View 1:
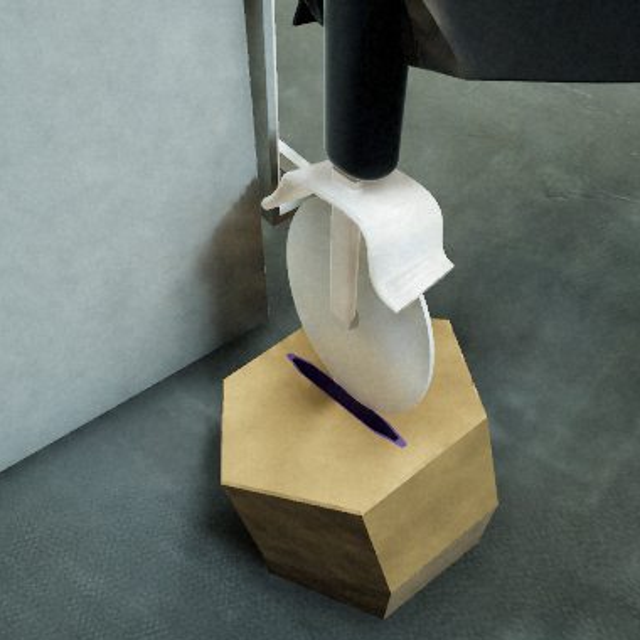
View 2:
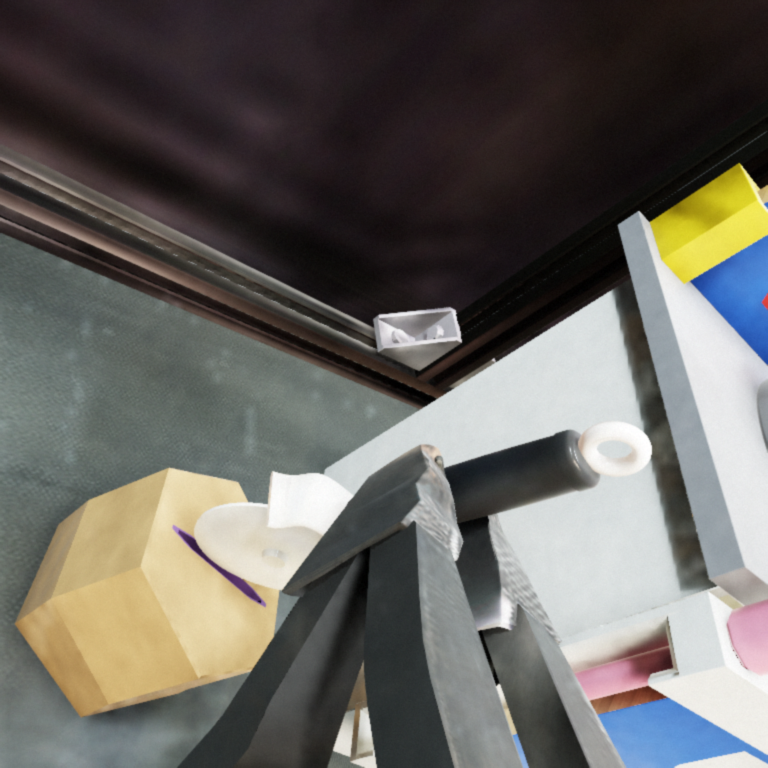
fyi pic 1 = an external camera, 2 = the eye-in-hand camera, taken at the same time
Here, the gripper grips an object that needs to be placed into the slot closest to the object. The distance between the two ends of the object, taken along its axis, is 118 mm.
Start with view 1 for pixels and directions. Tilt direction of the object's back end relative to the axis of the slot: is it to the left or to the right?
Right
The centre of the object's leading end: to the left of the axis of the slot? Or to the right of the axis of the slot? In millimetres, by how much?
Right, 2 mm
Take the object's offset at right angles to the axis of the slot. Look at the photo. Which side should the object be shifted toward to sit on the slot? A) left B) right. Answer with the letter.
A
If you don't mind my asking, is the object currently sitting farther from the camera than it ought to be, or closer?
closer
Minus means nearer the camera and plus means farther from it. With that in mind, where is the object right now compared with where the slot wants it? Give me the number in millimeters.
-1 mm
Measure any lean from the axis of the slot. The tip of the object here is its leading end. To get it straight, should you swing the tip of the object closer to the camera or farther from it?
closer
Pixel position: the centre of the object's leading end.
[348, 391]
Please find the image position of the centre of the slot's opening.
[340, 395]
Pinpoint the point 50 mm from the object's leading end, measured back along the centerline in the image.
[359, 158]
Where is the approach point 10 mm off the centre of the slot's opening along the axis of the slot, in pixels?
[328, 360]
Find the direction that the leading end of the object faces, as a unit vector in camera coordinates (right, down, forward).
[0.00, 0.70, 0.72]
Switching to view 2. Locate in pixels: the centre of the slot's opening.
[222, 568]
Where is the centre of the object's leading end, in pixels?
[222, 566]
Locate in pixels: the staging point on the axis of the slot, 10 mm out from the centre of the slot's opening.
[252, 558]
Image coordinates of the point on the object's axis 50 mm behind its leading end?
[363, 526]
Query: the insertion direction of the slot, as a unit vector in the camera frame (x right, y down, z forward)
[-0.88, 0.35, 0.32]
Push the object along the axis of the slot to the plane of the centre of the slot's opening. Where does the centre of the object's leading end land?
[216, 567]
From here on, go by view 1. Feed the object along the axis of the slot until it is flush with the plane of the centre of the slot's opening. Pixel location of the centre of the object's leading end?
[350, 397]
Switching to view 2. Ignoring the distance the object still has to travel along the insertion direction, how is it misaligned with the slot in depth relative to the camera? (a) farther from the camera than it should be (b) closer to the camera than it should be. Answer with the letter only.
b
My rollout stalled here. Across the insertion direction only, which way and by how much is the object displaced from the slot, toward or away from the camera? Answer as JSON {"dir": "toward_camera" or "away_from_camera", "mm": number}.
{"dir": "toward_camera", "mm": 2}
